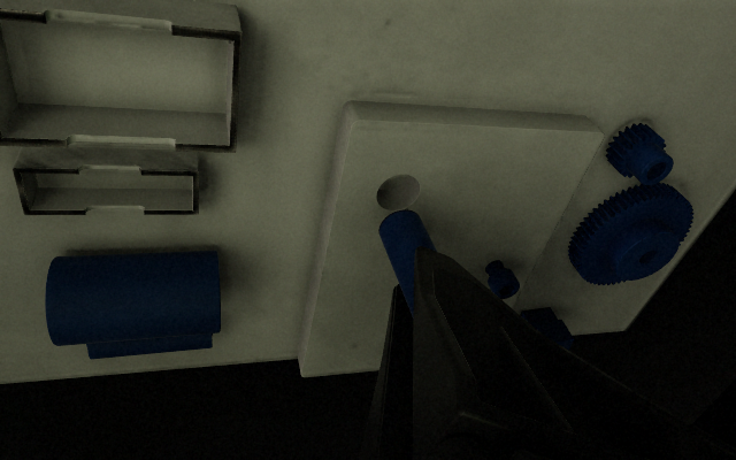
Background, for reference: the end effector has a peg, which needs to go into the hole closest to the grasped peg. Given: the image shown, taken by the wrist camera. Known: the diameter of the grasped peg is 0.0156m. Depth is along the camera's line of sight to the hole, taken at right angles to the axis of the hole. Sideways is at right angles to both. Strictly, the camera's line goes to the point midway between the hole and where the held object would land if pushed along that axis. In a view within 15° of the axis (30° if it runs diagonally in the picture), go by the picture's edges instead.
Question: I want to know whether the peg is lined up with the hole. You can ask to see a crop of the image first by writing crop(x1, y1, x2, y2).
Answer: crop(310, 140, 460, 290)
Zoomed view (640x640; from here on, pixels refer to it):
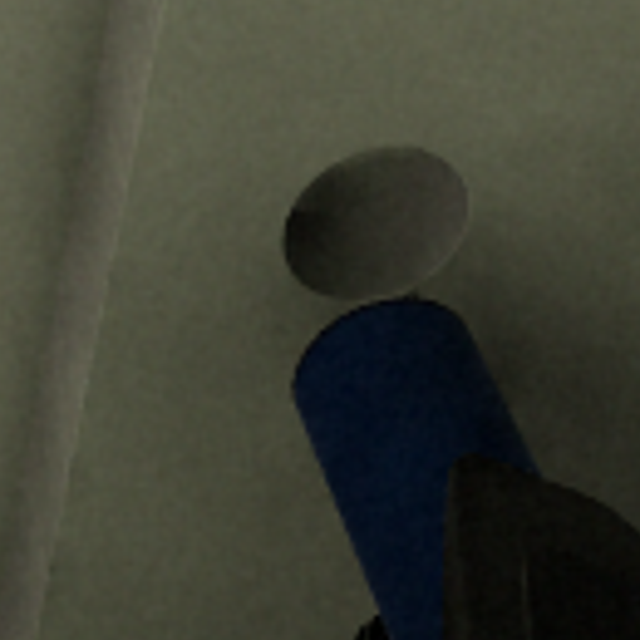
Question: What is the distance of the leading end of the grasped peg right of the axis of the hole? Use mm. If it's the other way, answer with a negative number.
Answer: -4.6
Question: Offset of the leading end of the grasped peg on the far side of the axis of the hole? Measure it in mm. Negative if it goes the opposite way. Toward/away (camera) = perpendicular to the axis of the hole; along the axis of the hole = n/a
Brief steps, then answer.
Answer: Leading end at (381, 367), hole at (377, 227)
Gap along the axis ≈ 21.3 mm
Pushed straight in, it lands at (314, 211)
Its miss has a component of 40.1 px towards the camera
Scale that way ≈ 8.33 px/mm
Offset = 40.1 / 8.33 = 4.8 mm
Answer: -4.8
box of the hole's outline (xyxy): [284, 148, 469, 300]
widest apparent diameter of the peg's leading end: 190 px
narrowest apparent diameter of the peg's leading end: 133 px
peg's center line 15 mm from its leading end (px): (438, 491)
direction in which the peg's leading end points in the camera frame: [-0.25, -0.65, 0.72]
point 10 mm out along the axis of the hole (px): (409, 297)
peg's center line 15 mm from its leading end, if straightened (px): (435, 492)
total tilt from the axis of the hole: 1°
